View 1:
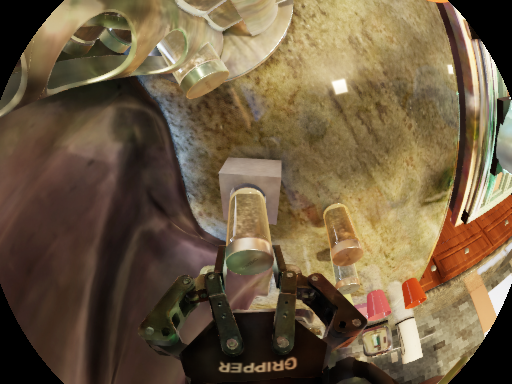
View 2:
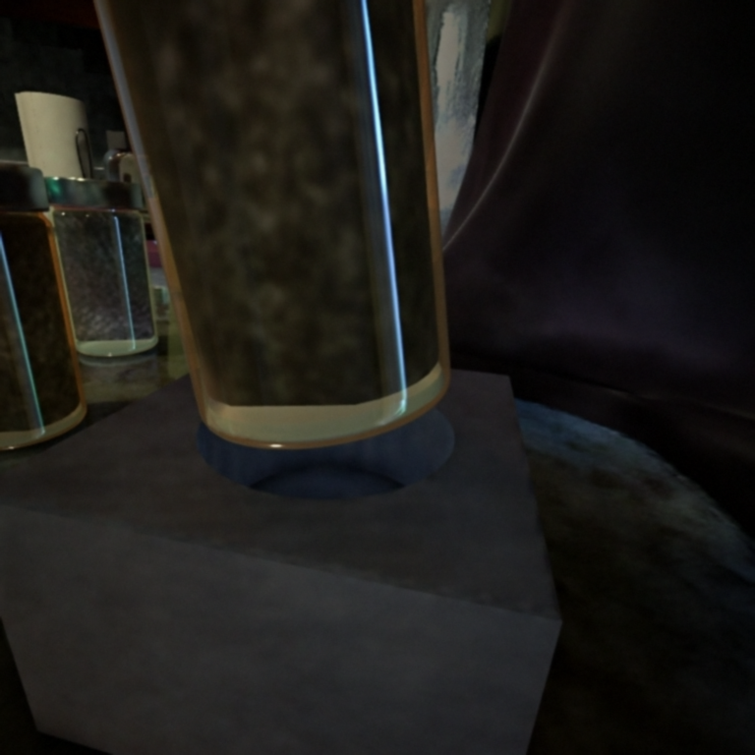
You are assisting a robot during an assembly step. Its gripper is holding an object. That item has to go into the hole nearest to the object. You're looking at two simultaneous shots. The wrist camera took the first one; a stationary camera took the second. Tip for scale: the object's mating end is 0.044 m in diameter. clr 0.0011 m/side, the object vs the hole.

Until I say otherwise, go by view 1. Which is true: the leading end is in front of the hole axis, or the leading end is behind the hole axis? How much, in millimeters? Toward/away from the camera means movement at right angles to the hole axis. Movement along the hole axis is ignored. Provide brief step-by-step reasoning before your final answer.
View 1: leading end at x=247, y=201, hole at x=247, y=198
View 2: leading end at x=330, y=399, hole at x=329, y=423
Let g be the gap along the axis, d the offset away from view 1's camera, and s the offset to the right in view 1
s ≈ 0.1 mm
In view 1 it looks 3.1 mm out along the axis: 0.61 g + 0.79 d = 3.1
In view 2 it looks 4.4 mm out along the axis: 0.89 g + 0.39 d + 0.22 s = 4.4
Solving: g = 4.8 mm, d = 0.2 mm
Answer: behind, 0.2 mm
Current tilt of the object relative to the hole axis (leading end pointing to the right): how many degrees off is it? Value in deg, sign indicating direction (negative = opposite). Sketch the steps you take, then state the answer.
Leading end at x=247, y=201
50 mm back along its center line: x=248, y=230
If it were straight, that would be at x=239, y=229
The difference has a component of 8.5 px to the right
At about 0.96 px/mm, that's 8.5 / 0.96 = 8.9 mm
Its tail end leans asin(8.9 / 50) = 10° that way, so its leading end points to the left
Answer: -10
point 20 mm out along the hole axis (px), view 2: x=331, y=318
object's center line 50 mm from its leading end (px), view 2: x=280, y=87
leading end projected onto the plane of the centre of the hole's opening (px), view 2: x=330, y=423
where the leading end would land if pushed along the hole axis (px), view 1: x=247, y=198
